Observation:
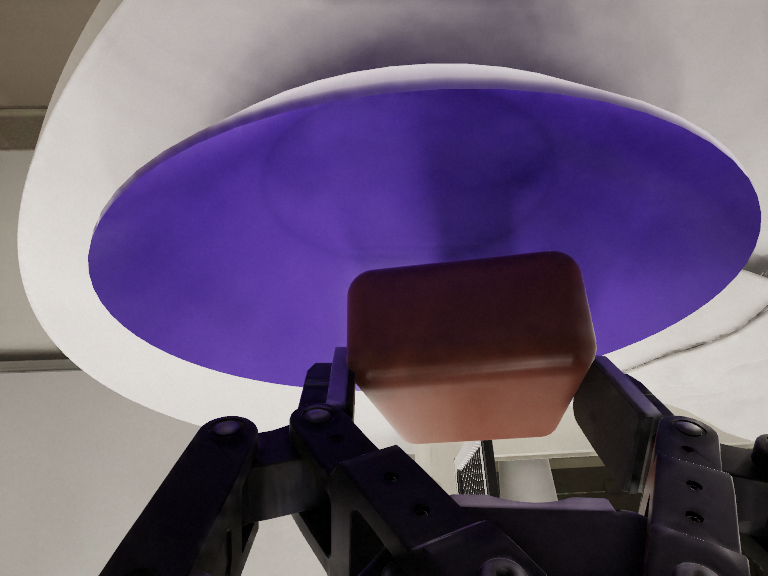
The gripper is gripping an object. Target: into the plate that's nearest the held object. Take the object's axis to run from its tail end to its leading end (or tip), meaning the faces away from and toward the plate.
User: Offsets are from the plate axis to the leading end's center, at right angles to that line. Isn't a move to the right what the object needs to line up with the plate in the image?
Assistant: No

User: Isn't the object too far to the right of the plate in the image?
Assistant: Yes

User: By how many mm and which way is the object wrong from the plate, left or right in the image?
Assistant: 16 mm right

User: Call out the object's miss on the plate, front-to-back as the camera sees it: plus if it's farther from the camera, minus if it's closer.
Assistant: +10 mm

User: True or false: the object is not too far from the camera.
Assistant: False
